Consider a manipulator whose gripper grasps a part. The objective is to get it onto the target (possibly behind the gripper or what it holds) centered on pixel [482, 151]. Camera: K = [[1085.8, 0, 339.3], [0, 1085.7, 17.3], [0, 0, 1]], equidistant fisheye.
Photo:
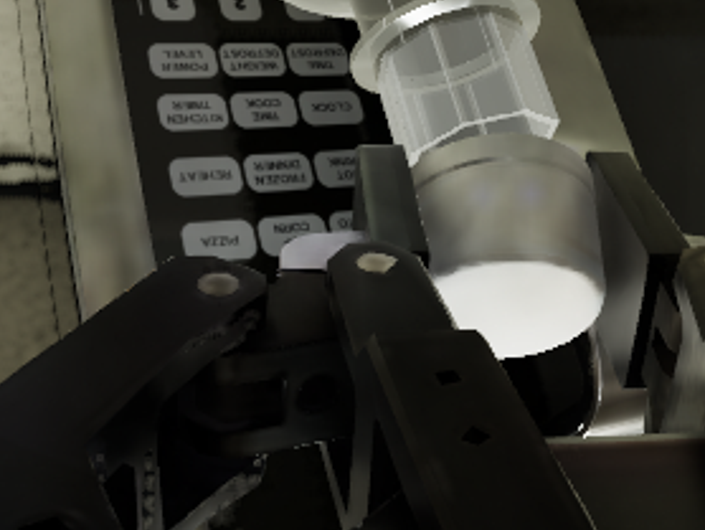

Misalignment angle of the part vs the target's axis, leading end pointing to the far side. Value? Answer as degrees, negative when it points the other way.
19
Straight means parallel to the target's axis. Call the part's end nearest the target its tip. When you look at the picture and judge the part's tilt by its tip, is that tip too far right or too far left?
The tip is too far right.
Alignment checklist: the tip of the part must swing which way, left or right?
left
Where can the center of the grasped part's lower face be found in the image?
[493, 195]
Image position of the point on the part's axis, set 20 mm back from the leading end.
[504, 303]
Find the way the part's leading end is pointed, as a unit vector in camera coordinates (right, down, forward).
[0.01, -0.69, 0.73]
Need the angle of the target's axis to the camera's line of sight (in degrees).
69 degrees
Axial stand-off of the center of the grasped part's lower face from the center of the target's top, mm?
8 mm
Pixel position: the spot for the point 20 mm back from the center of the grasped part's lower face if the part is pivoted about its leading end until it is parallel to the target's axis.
[531, 314]
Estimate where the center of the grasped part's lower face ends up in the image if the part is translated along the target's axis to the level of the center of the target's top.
[480, 153]
